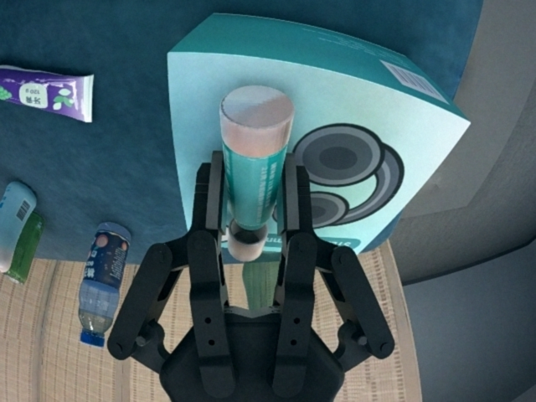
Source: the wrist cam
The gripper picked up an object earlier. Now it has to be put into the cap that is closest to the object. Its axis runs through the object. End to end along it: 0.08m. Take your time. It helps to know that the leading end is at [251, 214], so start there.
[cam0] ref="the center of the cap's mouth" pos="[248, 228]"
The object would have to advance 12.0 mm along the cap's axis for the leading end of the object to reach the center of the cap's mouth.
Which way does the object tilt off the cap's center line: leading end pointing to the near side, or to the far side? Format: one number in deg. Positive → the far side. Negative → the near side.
+8

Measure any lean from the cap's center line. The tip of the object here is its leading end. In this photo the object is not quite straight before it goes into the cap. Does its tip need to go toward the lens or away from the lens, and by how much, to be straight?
Toward the lens, 8°

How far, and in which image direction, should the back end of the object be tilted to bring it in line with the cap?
4° to the right

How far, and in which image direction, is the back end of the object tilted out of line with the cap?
4° to the left

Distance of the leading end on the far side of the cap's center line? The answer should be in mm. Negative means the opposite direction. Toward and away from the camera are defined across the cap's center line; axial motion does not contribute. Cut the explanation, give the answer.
+2
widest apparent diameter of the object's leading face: 35 px
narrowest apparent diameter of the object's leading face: 31 px
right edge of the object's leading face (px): [268, 217]
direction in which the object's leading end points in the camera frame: [-0.08, 0.51, 0.86]
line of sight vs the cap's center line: 32°
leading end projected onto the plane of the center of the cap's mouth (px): [249, 224]
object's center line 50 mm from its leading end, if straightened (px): [264, 150]
